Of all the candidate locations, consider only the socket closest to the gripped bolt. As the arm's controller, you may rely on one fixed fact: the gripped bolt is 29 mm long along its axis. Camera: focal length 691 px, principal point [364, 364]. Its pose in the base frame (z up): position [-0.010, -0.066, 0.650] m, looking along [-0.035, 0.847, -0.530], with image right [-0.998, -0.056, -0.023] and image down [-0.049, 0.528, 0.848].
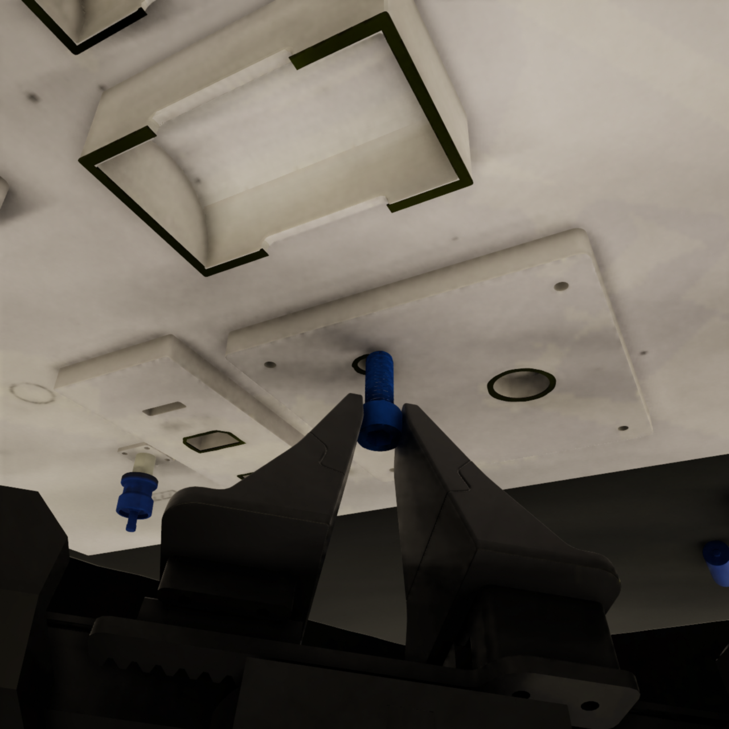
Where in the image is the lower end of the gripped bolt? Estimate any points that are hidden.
[379, 360]
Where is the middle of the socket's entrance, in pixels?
[371, 365]
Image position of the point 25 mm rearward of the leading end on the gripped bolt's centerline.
[379, 427]
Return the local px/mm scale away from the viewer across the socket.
1.7
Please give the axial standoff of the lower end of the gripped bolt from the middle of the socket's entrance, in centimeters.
0.35 cm
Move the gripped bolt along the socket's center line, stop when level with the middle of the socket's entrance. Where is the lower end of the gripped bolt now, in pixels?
[379, 350]
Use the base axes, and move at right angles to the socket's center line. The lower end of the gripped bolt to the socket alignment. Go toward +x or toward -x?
+x
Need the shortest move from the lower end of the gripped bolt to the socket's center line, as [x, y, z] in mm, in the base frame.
[1.8, 8.5, 0.0]
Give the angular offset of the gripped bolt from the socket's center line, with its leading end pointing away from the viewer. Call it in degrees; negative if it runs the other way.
11
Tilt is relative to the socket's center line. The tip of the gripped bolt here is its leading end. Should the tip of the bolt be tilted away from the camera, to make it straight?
No
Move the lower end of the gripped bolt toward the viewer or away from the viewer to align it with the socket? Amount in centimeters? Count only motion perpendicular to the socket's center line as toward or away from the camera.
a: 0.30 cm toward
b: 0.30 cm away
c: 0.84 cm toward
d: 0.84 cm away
d
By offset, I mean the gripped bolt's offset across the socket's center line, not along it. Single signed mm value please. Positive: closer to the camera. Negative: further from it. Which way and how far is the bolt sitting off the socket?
8.4
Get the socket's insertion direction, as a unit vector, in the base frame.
[0.00, 0.00, -1.00]
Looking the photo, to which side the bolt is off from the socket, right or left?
Right
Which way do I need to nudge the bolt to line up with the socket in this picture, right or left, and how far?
Left, 2.3 mm
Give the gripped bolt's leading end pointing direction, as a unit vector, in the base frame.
[0.00, 0.19, -0.98]
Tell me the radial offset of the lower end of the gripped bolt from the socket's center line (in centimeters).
0.87 cm
